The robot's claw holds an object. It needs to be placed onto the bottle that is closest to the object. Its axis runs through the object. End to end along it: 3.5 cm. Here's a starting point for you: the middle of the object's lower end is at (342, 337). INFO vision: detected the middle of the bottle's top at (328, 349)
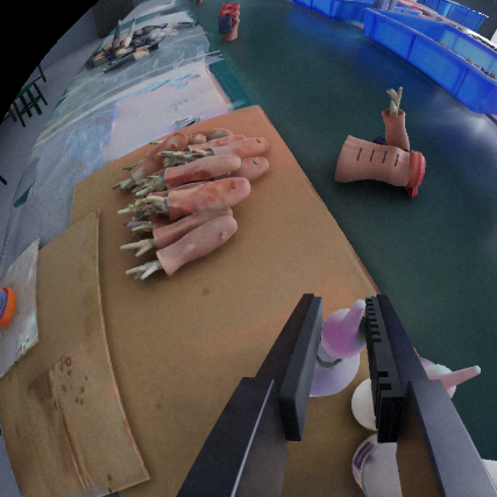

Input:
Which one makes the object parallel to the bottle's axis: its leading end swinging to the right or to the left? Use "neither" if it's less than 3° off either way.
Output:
neither

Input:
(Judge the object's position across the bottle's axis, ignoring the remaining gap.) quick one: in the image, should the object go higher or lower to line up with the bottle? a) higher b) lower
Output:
b

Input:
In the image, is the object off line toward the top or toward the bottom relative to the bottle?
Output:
Toward the top
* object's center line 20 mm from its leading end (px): (350, 321)

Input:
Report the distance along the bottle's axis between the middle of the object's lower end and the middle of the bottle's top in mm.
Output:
Unclear when looking along the axis: about 0 to 3 mm. A look from the side would settle it.
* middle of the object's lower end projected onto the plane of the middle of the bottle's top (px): (342, 338)
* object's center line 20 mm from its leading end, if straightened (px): (351, 322)
